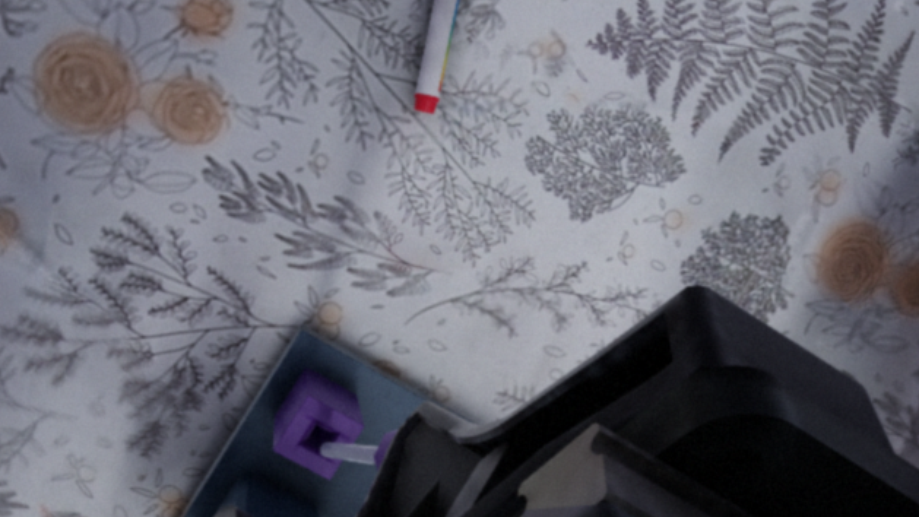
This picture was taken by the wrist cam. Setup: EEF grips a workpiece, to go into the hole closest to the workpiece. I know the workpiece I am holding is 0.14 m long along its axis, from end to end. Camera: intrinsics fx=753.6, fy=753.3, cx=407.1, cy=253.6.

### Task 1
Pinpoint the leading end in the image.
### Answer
[325, 449]
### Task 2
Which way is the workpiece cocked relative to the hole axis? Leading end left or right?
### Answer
Left
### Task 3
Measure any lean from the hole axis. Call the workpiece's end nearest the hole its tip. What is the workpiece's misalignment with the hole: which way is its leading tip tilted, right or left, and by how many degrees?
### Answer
Left, 14 degrees
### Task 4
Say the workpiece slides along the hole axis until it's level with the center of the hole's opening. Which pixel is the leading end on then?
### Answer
[324, 436]
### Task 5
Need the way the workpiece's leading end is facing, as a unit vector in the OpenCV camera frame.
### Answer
[-0.35, 0.21, 0.91]
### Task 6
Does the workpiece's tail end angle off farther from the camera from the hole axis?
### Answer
No
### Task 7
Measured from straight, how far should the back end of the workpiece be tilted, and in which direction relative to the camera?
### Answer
21°, away from the camera
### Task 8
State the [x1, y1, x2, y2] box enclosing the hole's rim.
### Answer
[299, 419, 339, 456]
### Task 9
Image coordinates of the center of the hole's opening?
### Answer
[319, 438]
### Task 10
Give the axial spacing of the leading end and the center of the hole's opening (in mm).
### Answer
12 mm
